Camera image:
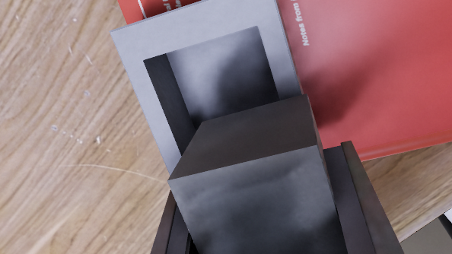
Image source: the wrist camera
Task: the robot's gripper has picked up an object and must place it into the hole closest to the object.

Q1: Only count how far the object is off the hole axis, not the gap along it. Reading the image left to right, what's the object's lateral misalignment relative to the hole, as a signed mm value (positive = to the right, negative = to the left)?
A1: +31.8 mm
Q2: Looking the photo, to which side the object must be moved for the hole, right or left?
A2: Left
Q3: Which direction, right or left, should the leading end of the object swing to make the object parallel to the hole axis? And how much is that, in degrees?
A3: Left, 0.9 degrees
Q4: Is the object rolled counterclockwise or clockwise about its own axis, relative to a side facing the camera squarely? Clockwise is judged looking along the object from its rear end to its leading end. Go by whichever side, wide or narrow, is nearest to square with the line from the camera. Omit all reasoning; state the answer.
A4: Counterclockwise
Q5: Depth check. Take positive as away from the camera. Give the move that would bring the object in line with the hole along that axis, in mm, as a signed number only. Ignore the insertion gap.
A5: -21.7
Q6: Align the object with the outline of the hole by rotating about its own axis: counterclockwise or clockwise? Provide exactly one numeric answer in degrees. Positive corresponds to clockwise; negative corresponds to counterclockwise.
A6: 0.9
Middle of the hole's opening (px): [217, 99]
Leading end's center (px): [268, 156]
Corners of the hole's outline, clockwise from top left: [142, 60], [257, 25], [291, 137], [183, 162]
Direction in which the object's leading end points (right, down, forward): [0.12, -0.30, 0.95]
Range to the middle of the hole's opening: 17.3 cm
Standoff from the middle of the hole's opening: 4.5 mm
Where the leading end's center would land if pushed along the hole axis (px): [269, 151]
